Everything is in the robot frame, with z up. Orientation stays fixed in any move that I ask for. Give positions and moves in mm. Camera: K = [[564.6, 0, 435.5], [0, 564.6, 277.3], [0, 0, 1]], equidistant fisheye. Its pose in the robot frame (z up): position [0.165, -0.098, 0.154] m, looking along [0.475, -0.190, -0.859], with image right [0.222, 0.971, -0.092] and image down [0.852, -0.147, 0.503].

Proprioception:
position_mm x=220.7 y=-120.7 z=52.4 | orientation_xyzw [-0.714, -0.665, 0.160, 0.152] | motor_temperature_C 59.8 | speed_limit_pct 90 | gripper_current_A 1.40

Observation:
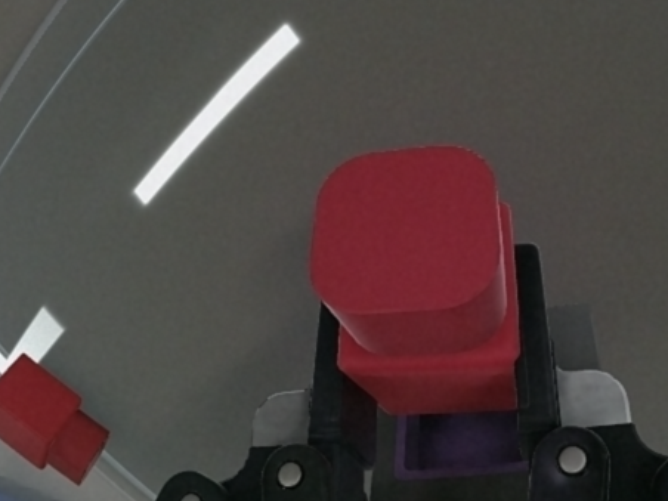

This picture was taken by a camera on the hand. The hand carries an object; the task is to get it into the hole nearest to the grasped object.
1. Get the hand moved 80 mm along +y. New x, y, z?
x=220.7 y=-40.7 z=52.4
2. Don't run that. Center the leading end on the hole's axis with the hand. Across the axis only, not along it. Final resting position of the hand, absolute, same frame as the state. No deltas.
x=224.1 y=-117.4 z=62.3
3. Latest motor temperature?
59.8 C
